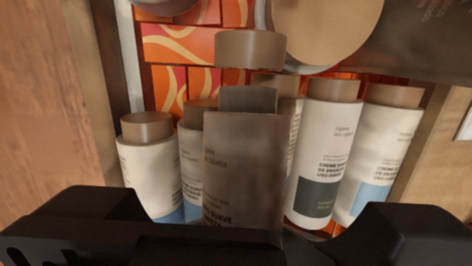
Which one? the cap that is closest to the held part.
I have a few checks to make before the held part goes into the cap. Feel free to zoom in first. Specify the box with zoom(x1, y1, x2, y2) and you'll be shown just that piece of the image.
zoom(120, 20, 360, 260)
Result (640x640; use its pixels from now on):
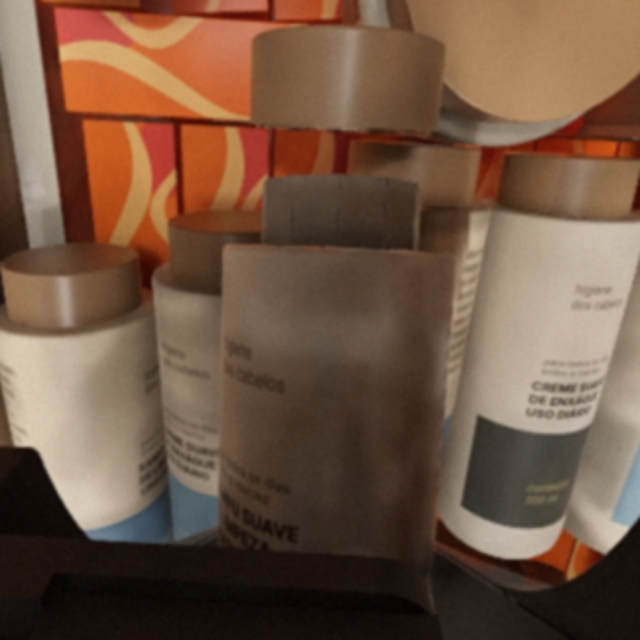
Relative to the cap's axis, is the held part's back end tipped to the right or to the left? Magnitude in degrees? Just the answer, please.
1° right
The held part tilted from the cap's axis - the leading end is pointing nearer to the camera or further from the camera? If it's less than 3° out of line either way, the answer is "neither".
further
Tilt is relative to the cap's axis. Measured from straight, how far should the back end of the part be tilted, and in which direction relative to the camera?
12°, away from the camera
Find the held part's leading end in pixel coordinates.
(341, 185)
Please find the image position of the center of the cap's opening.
(342, 130)
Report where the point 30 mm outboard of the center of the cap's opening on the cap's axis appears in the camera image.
(335, 249)
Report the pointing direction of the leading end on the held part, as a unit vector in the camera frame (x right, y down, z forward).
[0.04, -0.99, -0.12]
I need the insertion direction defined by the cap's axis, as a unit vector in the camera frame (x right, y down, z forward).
[0.04, -0.94, -0.33]
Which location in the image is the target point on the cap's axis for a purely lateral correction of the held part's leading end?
(339, 184)
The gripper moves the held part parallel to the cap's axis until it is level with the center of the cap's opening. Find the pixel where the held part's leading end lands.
(344, 130)
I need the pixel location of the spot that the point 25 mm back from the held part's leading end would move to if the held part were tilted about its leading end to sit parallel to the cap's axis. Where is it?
(335, 280)
